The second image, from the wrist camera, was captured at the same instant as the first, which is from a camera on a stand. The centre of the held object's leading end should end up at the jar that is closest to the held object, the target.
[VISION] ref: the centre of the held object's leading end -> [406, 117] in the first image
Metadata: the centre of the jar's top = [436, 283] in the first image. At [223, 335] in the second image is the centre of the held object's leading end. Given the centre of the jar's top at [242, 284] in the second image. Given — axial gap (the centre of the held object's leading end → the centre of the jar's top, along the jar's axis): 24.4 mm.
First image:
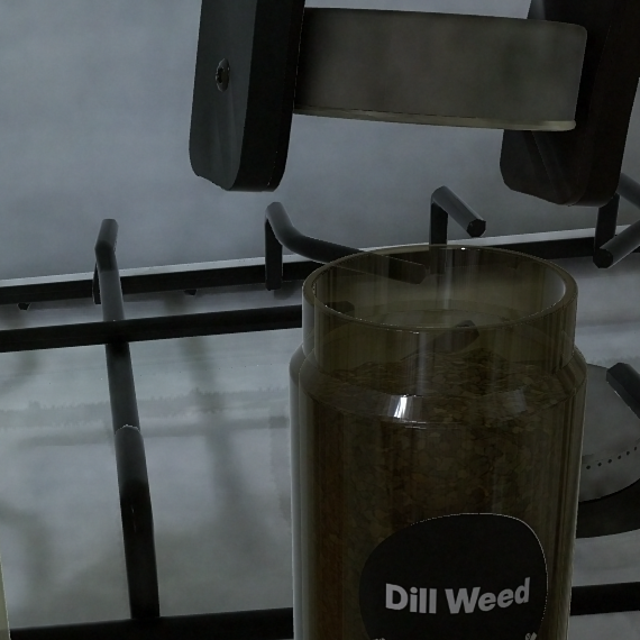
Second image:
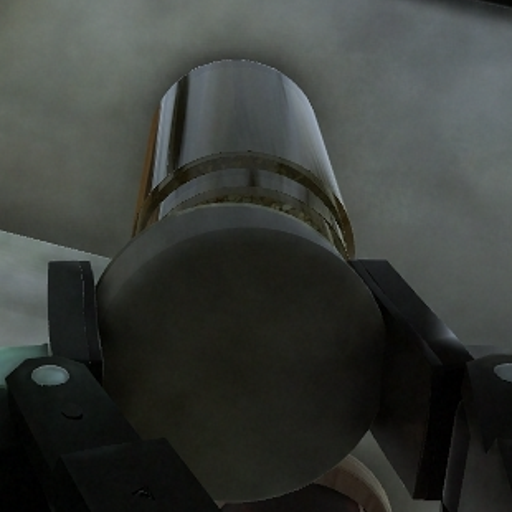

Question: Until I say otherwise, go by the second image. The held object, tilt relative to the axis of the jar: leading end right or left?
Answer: left
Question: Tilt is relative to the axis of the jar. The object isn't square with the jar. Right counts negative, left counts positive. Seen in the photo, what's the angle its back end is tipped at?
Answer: -11°
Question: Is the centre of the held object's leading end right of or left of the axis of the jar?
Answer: left
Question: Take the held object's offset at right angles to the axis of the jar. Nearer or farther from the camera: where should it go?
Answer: farther
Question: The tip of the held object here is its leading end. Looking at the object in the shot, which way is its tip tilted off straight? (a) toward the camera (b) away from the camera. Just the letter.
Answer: b
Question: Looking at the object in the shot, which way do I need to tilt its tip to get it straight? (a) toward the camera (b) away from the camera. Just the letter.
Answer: a
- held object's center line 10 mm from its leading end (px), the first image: [415, 44]
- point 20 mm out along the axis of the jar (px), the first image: [440, 149]
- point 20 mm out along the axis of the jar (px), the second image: [245, 339]
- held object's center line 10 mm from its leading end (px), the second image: [236, 361]
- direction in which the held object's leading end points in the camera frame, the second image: [0.01, -0.23, 0.97]
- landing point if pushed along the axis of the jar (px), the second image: [221, 268]
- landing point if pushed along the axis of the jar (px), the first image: [403, 281]
